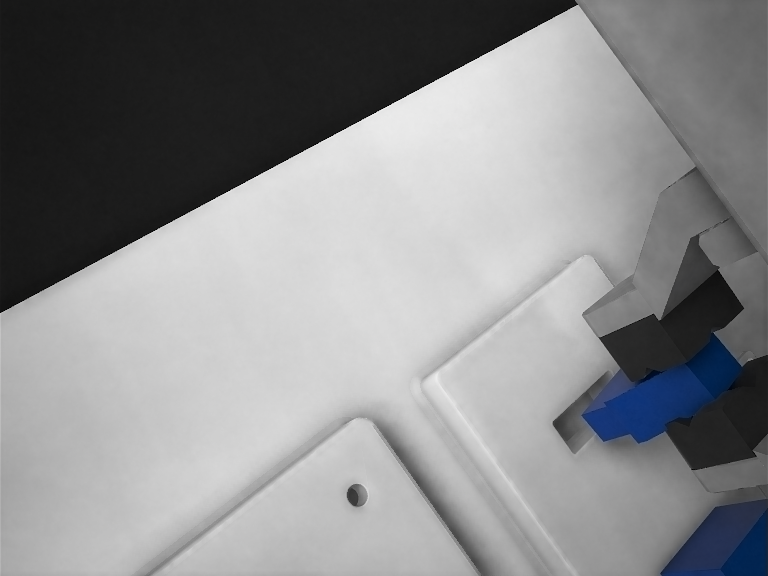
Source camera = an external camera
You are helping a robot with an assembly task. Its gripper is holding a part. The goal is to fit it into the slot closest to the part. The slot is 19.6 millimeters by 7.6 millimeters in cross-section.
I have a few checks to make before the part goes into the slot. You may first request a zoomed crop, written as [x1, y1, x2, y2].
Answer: [508, 270, 768, 530]
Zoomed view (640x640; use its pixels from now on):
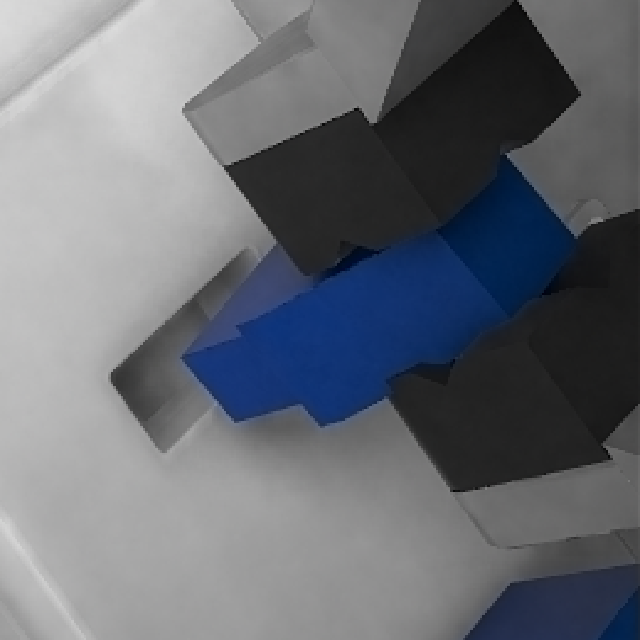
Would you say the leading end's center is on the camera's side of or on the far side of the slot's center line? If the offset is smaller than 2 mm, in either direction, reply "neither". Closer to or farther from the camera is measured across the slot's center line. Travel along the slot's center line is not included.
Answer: neither
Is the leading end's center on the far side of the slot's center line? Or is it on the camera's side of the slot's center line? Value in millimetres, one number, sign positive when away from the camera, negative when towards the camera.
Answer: 1
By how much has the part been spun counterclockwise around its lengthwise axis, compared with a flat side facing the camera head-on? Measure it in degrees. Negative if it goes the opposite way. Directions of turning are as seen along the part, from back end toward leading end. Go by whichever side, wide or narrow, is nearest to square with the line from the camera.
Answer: 24
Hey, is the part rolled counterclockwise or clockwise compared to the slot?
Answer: Counterclockwise
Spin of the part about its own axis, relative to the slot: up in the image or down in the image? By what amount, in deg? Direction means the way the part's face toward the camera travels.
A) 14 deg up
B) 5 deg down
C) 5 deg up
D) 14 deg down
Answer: B
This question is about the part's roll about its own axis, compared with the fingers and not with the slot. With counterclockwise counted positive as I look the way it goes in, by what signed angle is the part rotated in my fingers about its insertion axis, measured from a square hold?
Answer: 6°
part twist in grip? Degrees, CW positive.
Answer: -6°
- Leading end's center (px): (268, 317)
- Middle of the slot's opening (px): (208, 346)
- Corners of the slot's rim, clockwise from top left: (108, 376), (250, 243), (304, 318), (164, 455)
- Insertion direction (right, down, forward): [-0.41, 0.32, 0.85]
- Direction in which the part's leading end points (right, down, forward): [-0.41, 0.33, 0.85]
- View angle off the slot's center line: 39 deg
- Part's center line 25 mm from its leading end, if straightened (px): (498, 238)
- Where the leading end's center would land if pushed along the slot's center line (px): (219, 334)
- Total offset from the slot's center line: 2 mm
